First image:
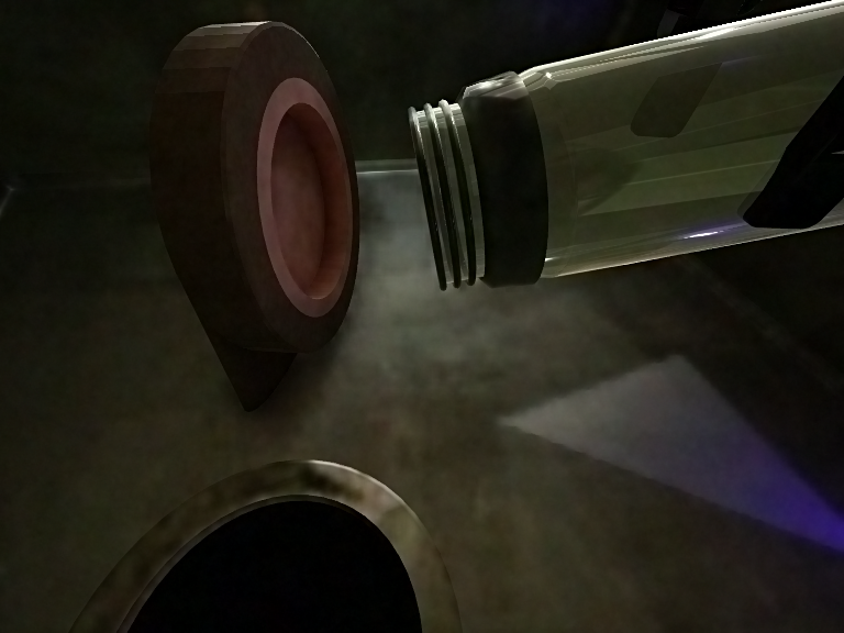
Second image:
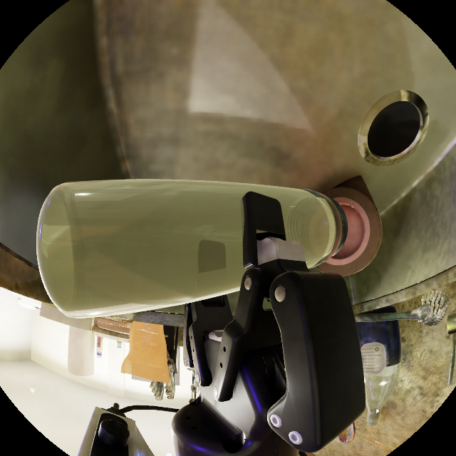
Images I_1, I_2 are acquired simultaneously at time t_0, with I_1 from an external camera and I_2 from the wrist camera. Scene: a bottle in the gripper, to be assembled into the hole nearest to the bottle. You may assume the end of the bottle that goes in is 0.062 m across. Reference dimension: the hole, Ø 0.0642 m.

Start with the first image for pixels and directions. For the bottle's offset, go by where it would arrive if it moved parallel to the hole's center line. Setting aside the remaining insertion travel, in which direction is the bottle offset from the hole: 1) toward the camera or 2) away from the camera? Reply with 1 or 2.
2

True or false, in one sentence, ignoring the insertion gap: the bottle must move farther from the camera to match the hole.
False, it must not move farther from the camera.

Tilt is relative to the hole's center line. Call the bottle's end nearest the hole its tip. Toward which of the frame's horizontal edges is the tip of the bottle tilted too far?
Toward the bottom edge

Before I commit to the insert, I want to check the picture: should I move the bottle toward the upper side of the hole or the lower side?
Move it toward the lower side in the picture.

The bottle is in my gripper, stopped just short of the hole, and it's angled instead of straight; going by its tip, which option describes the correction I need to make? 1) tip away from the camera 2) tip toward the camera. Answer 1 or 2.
1
